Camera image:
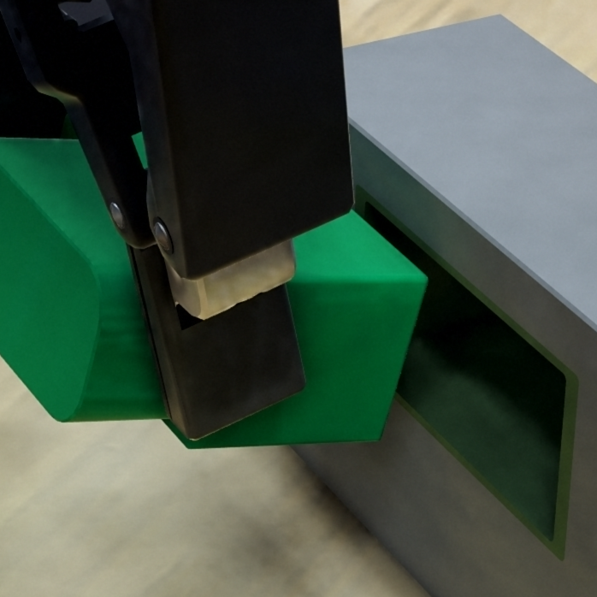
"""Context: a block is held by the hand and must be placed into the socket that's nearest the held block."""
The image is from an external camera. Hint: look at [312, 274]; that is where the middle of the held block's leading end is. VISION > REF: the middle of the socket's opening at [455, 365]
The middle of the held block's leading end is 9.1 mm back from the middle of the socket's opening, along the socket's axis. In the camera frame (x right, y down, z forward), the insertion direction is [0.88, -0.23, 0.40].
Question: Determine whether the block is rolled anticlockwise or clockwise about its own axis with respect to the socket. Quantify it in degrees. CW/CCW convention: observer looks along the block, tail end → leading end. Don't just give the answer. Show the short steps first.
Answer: Across its leading end, its midline runs from [290, 352] to [334, 193]
Matched to the socket, that would run from [290, 353] to [334, 192]
So it's rolled about 1° clockwise
Answer: Clockwise, 1°
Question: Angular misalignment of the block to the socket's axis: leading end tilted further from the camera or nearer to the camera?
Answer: Further
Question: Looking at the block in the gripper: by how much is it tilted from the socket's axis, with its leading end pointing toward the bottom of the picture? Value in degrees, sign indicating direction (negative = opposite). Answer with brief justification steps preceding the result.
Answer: Leading end at [312, 274]
50 mm back along its center line: [57, 275]
If it were straight, that would be at [48, 341]
The difference has a component of 60.0 px toward the top of the picture
At about 6.04 px/mm, that's 60.0 / 6.04 = 9.9 mm
Its tail end leans asin(9.9 / 50) = 11° that way, so its leading end points toward the bottom of the picture
Answer: 11
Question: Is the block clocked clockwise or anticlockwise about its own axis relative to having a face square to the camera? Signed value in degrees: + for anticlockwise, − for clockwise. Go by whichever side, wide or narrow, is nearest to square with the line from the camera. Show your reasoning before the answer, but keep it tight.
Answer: Across its leading end, its midline runs from [290, 352] to [334, 193]
Square to the camera, that would run from [312, 363] to [311, 184]
So it's rolled about 28° clockwise
Answer: -28
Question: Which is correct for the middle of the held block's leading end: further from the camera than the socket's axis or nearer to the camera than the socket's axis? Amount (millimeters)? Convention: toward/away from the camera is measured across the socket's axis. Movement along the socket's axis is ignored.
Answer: Further, 26.2 mm
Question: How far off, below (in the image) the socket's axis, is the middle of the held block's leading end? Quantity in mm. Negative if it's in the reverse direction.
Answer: -21.3
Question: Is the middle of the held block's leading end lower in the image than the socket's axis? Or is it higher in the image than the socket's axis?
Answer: Higher
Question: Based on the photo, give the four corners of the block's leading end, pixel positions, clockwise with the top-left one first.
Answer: [248, 116], [430, 278], [380, 443], [207, 270]
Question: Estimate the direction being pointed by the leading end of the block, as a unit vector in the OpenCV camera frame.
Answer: [0.84, -0.01, 0.54]
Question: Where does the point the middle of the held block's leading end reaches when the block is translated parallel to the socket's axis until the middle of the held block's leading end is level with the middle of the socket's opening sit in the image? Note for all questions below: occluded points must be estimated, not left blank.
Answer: [357, 262]
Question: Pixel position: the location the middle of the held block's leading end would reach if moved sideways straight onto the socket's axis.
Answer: [408, 378]
